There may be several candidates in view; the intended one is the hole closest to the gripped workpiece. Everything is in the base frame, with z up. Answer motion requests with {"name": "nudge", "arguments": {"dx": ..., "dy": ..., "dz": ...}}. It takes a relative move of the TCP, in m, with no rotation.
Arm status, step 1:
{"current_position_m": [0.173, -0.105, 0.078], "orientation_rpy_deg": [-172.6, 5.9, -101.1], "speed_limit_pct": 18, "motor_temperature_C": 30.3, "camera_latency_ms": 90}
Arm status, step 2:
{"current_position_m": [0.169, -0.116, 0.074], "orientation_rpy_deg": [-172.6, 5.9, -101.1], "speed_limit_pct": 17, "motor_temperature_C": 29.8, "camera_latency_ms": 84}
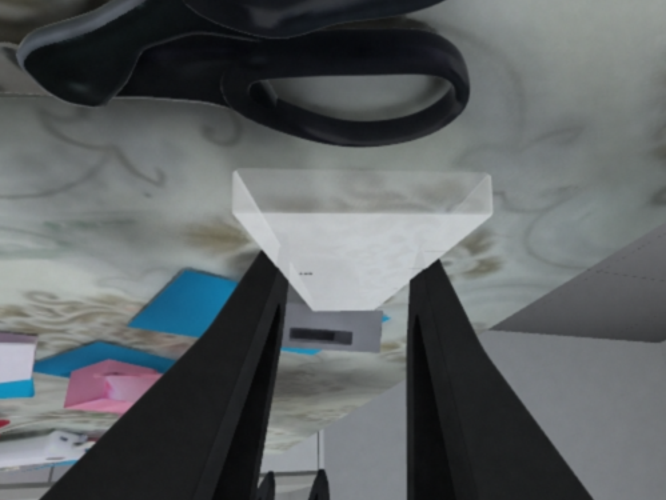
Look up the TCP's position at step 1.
[0.173, -0.105, 0.078]
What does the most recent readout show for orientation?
[-172.6, 5.9, -101.1]
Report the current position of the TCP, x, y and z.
[0.169, -0.116, 0.074]
